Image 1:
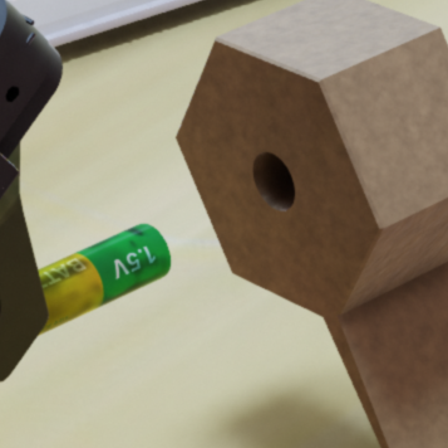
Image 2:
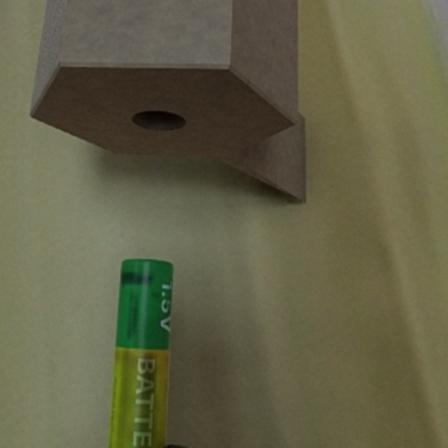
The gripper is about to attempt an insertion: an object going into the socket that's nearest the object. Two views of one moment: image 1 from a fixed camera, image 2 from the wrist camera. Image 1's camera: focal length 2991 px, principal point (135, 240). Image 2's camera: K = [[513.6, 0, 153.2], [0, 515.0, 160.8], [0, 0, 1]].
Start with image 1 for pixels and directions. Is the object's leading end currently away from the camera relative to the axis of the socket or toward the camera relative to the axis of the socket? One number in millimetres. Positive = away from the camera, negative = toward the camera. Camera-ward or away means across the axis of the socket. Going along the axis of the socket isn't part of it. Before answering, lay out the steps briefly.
Image 1: leading end at (153, 249), socket at (273, 181)
Image 2: leading end at (147, 261), socket at (158, 121)
Let g be the gap along the axis, d the offset away from image 1's camera, and s the offset downward in image 1
s ≈ 2.1 mm
In image 1 it looks 24.4 mm out along the axis: 0.82 g + 0.58 d = 24.4
In image 2 it looks -0.1 mm across the axis (right is positive): -0.75 d + 0.66 s = -0.1
Solving: g = 28.4 mm, d = 2.0 mm
Answer: 2.0
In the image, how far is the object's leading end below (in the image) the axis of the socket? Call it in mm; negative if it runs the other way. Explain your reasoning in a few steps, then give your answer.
Leading end at (153, 249), socket at (273, 181)
Gap along the axis ≈ 28.5 mm
Pushed straight in, it lands at (272, 194)
Its miss has a component of 11.5 px down in the image
Scale that way ≈ 5.5 px/mm
Offset = 11.5 / 5.5 = 2.1 mm
Answer: 2.1
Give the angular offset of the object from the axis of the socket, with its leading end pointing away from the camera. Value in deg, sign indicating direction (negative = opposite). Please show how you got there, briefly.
If it were straight, the object would be seen about 57° from end-on
It's seen about 56° from end-on
Its tail end leans 57 - 56 = 1° toward the camera, so its leading end points away from the camera
Answer: 1
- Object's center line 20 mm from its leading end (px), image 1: (67, 289)
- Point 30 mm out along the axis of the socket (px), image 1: (147, 239)
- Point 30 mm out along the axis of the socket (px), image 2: (147, 268)
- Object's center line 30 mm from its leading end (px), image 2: (138, 430)
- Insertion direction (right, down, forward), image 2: [0.08, -0.96, 0.28]
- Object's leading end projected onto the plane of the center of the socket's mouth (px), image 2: (158, 125)
